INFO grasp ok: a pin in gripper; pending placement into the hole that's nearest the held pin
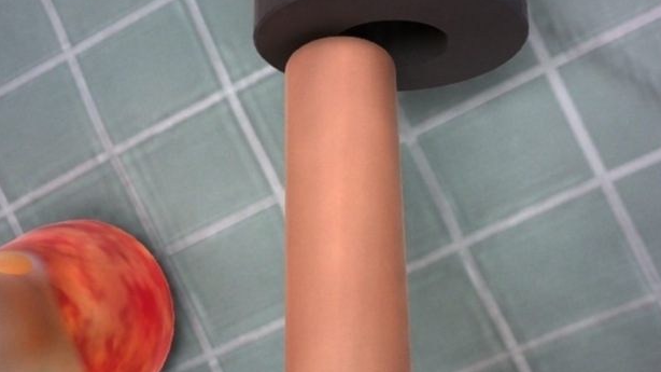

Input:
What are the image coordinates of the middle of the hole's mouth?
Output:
[390, 45]

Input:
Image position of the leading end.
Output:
[340, 60]

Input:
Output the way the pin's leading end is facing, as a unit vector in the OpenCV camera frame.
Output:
[-0.03, -0.93, 0.36]

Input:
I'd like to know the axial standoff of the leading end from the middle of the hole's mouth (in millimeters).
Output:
2.8 mm

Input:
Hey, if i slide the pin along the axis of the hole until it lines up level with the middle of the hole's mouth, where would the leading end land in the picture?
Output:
[339, 49]

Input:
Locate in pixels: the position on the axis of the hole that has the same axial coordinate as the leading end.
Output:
[390, 56]

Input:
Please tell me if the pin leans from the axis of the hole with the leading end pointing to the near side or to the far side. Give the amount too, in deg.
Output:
Far side, 8°

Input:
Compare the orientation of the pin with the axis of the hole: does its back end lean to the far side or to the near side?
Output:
Near side

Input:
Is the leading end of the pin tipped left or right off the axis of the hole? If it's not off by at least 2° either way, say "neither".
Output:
neither

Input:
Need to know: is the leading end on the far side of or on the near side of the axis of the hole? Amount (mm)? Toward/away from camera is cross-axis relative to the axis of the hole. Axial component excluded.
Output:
Far side, 1.5 mm

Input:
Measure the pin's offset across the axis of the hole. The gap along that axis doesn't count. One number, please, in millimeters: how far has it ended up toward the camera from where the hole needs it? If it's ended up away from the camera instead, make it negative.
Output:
-1.5 mm
